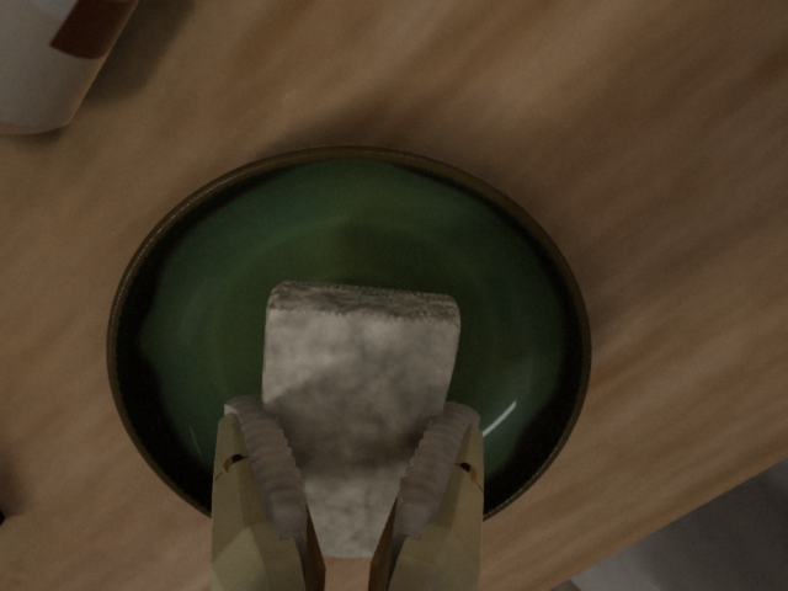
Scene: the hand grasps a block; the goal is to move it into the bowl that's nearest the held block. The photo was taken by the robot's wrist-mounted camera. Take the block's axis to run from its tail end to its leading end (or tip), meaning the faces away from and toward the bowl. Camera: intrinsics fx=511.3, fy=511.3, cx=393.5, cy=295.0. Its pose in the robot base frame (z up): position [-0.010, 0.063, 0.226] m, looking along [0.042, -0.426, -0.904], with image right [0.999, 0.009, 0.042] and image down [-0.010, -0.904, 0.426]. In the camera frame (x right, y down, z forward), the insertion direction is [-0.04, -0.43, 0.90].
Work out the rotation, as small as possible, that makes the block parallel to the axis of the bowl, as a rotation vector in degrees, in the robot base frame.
[4, 0, 0]
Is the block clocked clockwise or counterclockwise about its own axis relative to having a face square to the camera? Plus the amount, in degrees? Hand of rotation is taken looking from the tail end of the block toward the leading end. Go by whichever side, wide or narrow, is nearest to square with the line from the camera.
Clockwise, 2°
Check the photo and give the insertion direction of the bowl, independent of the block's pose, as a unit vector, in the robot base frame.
[0.00, 0.00, -1.00]
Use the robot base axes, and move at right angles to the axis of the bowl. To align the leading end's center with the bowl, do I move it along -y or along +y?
+y
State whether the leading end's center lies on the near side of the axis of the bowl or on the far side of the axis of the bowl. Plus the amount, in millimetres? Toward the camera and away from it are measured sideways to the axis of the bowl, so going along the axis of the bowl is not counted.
Far side, 3.4 mm
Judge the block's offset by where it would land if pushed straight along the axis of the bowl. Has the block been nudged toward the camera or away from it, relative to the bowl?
Away from it
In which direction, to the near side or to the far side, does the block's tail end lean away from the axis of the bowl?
Near side
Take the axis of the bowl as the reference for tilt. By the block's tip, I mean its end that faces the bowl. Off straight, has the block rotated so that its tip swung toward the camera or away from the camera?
Away from the camera
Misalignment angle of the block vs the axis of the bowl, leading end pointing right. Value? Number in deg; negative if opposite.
+1
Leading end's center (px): (355, 405)
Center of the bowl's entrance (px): (355, 390)
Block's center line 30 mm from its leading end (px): (353, 451)
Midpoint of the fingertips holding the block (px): (352, 425)
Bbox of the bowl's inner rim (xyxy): [118, 158, 582, 549]
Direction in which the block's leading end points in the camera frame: [-0.04, -0.36, 0.93]
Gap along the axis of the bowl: 5.5 mm
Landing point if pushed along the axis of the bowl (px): (356, 397)
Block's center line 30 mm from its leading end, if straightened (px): (353, 456)
